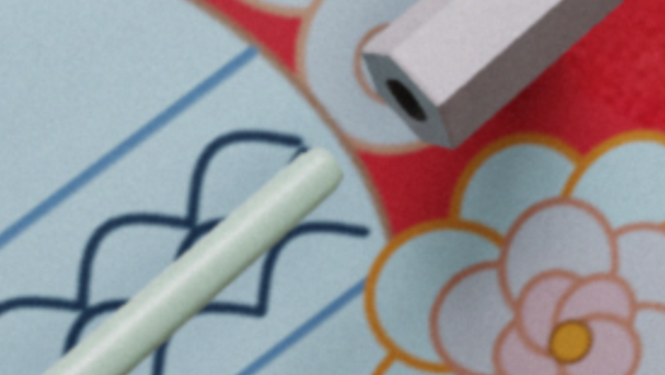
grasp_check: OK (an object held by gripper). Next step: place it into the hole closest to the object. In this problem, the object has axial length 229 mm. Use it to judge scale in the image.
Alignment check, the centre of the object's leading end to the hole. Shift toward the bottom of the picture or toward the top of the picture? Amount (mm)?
0.4 mm down
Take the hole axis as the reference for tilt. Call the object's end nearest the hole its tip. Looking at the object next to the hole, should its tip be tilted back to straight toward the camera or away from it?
Its tip should be tilted back toward the camera.
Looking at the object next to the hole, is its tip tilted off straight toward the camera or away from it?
Its tip is tilted off away from the camera.
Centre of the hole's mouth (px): (406, 100)
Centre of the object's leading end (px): (331, 161)
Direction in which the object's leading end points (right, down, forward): [0.65, -0.60, 0.46]
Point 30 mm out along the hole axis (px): (232, 250)
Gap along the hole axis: 12.9 mm
